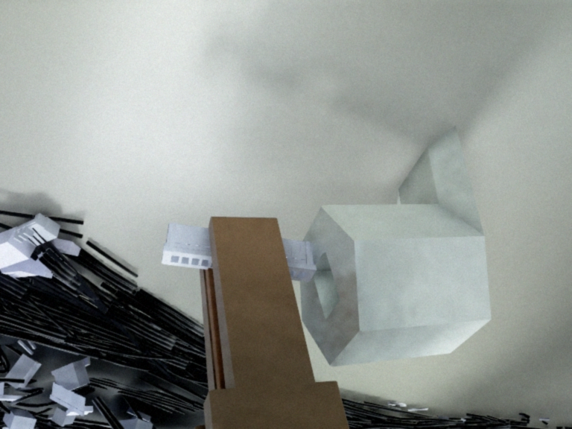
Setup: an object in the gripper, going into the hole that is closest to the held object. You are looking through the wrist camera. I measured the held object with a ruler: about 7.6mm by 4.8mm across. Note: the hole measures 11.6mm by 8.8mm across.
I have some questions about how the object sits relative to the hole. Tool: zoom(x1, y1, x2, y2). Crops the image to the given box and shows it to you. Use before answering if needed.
zoom(160, 170, 360, 370)
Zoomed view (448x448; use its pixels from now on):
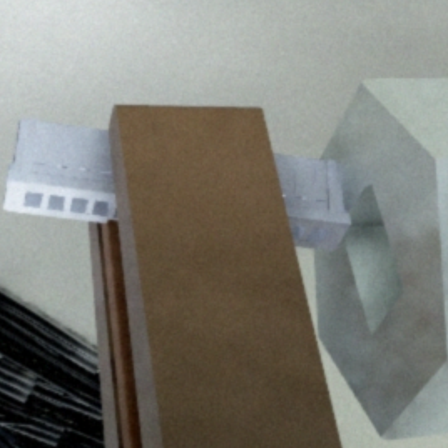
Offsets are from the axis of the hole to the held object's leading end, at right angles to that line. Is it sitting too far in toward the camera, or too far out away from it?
Too far out away from it
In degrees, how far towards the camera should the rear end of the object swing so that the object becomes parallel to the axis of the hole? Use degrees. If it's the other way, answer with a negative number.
+7
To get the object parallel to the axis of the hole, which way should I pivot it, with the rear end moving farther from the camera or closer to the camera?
closer
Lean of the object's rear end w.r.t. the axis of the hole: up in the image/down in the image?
up
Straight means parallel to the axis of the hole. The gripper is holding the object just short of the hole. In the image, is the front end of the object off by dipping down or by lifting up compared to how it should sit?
down
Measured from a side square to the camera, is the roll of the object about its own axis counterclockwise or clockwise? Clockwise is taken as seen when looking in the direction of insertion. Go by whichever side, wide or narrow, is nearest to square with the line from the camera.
counterclockwise
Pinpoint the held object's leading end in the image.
x=341, y=204
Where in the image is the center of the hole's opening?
x=370, y=257
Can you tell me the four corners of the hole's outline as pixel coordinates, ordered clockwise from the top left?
x=370, y=177, x=404, y=290, x=371, y=336, x=340, y=227
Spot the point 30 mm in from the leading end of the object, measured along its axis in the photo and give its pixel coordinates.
x=22, y=163
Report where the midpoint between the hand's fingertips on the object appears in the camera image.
x=171, y=167
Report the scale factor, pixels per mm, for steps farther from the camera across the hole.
4.5
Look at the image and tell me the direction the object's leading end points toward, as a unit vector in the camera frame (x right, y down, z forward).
[0.97, 0.14, 0.21]
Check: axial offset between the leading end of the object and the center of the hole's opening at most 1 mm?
yes
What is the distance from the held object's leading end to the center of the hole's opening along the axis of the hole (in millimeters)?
0.5 mm
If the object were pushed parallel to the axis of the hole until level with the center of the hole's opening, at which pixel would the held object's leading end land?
x=346, y=204
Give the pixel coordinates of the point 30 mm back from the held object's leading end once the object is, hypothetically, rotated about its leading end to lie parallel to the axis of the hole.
x=23, y=218
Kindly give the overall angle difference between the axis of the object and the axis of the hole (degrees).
12°
